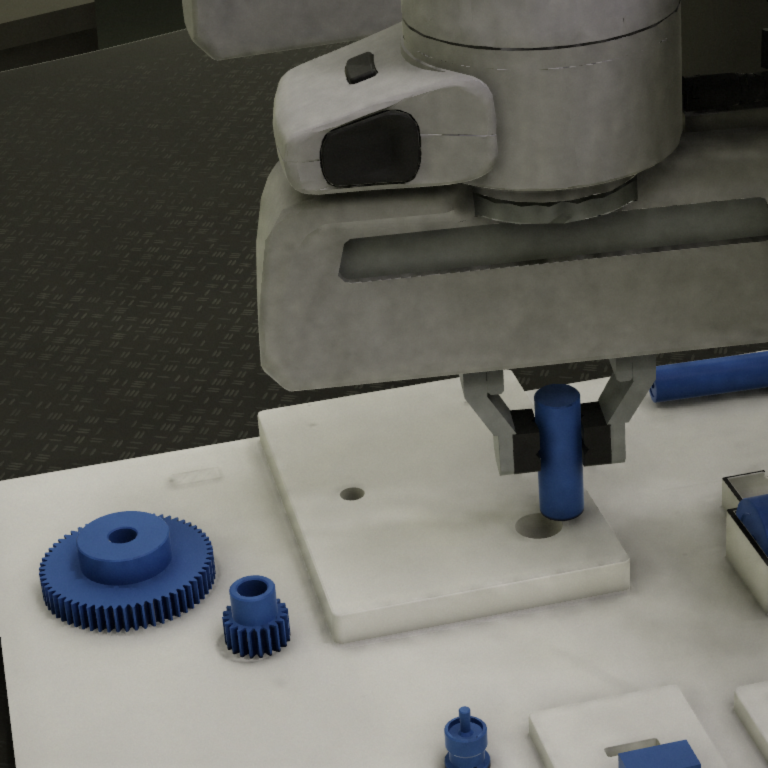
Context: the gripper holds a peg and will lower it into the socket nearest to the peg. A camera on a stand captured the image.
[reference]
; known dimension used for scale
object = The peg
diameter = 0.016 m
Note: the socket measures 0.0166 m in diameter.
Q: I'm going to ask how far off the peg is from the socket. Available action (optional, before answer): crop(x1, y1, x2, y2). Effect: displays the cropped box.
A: crop(440, 330, 670, 560)
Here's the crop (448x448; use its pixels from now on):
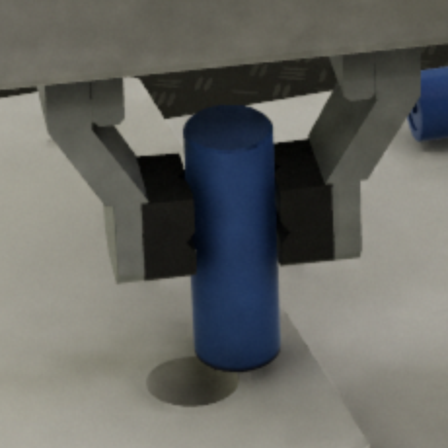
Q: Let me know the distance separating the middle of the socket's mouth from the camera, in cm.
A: 74.1 cm
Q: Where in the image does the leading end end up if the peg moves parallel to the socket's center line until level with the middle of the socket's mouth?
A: (237,355)
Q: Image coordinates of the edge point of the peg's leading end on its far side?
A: (236,323)
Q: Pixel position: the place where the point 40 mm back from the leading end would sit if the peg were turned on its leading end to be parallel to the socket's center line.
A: (232,159)
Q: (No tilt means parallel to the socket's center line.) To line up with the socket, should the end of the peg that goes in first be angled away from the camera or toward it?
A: toward
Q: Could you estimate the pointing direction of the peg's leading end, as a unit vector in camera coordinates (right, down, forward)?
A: [0.08, 0.84, 0.53]
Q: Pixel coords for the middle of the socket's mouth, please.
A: (192,380)
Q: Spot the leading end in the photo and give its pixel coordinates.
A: (237,348)
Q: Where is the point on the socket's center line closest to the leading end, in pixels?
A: (192,373)
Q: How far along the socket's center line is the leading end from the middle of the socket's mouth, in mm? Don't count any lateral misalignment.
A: 1.5 mm
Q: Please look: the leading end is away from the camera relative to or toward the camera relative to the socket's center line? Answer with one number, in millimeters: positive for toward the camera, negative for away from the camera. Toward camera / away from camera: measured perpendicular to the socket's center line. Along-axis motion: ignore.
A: -8.2
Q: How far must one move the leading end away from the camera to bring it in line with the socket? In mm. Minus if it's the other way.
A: -8.2
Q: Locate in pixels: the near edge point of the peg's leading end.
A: (238,374)
